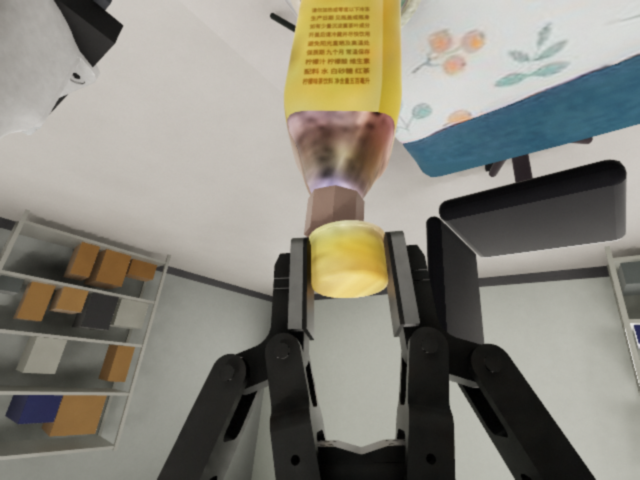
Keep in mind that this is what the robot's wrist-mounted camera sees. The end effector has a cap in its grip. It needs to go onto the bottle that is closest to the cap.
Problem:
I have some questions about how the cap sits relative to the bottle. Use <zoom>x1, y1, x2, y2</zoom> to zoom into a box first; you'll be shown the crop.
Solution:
<zoom>280, 180, 420, 320</zoom>
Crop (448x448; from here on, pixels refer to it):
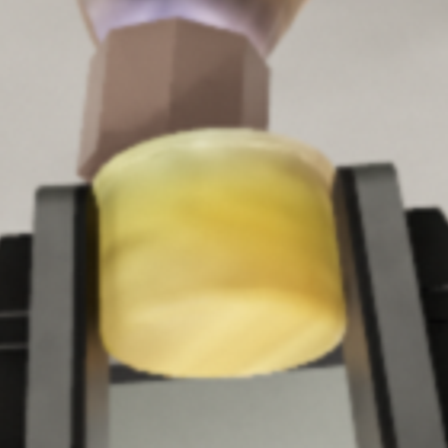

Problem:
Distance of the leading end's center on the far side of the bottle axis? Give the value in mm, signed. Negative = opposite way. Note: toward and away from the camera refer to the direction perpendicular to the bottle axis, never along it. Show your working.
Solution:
Leading end at (213, 187), bottle at (169, 179)
Gap along the axis ≈ 3.5 mm
Pushed straight on, it lands at (214, 163)
Its miss has a component of 18.7 px closer to the camera
Scale that way ≈ 2.83 px/mm
Offset = 18.7 / 2.83 = 6.6 mm
Answer: -6.6

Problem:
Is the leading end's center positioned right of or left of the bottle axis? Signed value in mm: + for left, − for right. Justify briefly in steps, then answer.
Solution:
Leading end at (213, 187), bottle at (169, 179)
Gap along the axis ≈ 3.5 mm
Pushed straight on, it lands at (214, 163)
Its miss has a component of 43.5 px right
Scale that way ≈ 7.22 px/mm
Offset = 43.5 / 7.22 = 6.0 mm
Answer: -6.0

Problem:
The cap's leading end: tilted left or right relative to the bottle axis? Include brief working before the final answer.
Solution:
Leading end at (213, 187)
20 mm back along its center line: (223, 329)
If it were straight, that would be at (203, 332)
The difference has a component of 18.8 px right
At about 7.93 px/mm, that's 18.8 / 7.93 = 2.4 mm
Its tail end leans asin(2.4 / 20) = 7° that way, so its leading end points left
Answer: Left

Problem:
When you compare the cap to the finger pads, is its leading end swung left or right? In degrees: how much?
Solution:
0°
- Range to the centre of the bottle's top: 14.6 cm
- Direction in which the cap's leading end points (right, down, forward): [-0.03, -0.89, 0.45]
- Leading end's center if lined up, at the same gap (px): (167, 202)
